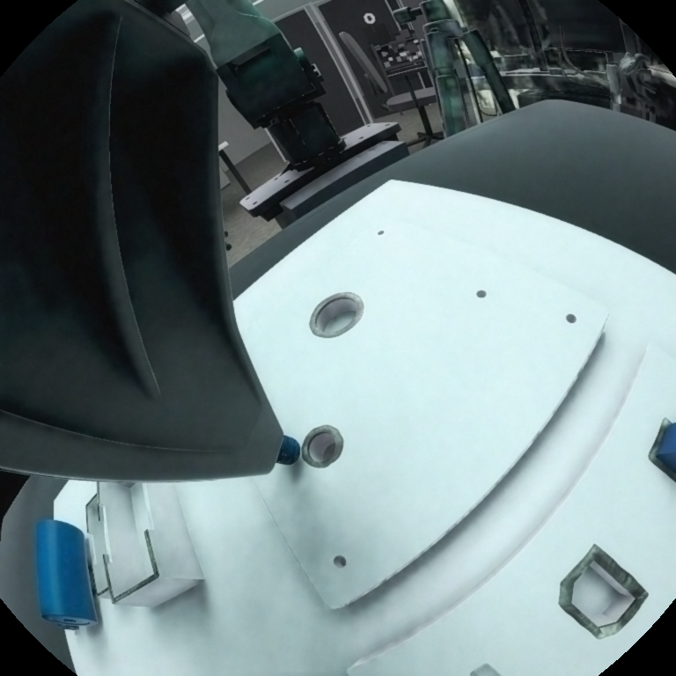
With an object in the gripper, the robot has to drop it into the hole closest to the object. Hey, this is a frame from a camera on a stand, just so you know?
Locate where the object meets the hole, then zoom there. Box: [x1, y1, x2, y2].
[240, 390, 360, 510]
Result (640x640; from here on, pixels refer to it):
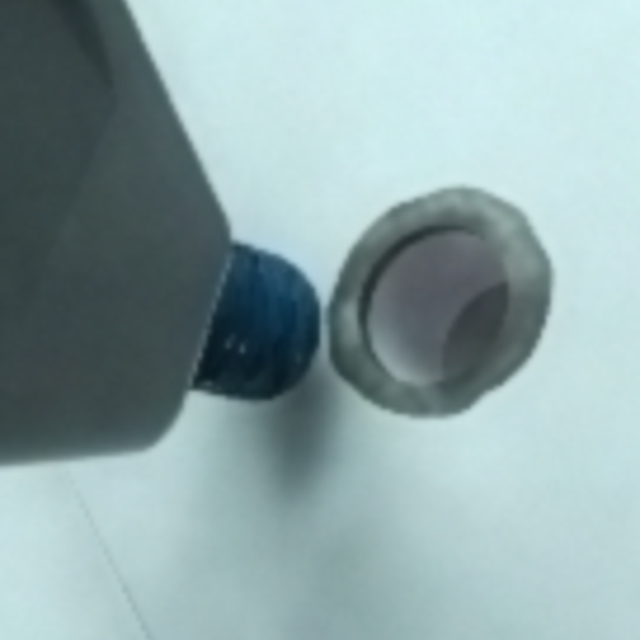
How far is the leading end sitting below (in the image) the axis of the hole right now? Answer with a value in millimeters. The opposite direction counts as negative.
5.7
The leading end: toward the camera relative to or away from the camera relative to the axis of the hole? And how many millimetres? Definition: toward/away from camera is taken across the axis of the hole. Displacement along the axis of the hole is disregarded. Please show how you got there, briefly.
Leading end at (262, 328), hole at (432, 303)
Gap along the axis ≈ 3.1 mm
Pushed straight in, it lands at (293, 344)
Its miss has a component of 99.9 px away from the camera
Scale that way ≈ 15.46 px/mm
Offset = 99.9 / 15.46 = 6.5 mm
Answer: Away, 6.5 mm
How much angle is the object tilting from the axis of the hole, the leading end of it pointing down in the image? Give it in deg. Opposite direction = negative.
-7
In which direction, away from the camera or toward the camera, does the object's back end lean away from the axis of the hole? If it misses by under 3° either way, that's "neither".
Toward
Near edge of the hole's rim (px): (498, 337)
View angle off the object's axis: 33°
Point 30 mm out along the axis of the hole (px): (73, 66)
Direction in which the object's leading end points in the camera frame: [0.39, 0.46, 0.80]
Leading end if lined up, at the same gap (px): (404, 285)
